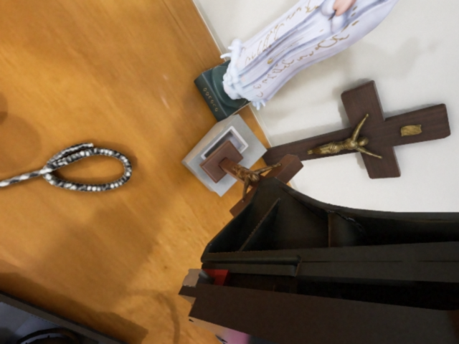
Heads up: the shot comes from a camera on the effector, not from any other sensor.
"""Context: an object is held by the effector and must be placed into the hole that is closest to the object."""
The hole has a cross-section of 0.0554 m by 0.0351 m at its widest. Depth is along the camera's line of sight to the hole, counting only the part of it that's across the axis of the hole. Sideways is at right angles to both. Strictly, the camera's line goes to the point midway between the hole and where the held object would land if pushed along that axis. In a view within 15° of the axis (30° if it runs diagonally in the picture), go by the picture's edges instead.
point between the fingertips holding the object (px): (281, 183)
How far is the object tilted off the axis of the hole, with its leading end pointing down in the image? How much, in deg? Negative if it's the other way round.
+1
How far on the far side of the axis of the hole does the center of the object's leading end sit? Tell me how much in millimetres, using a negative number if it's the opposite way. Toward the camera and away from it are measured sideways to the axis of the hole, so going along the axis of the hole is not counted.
-4
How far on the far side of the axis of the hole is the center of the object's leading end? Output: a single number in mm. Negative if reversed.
-4
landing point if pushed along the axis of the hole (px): (218, 160)
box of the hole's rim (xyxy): [203, 128, 245, 172]
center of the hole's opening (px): (225, 150)
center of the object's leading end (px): (220, 160)
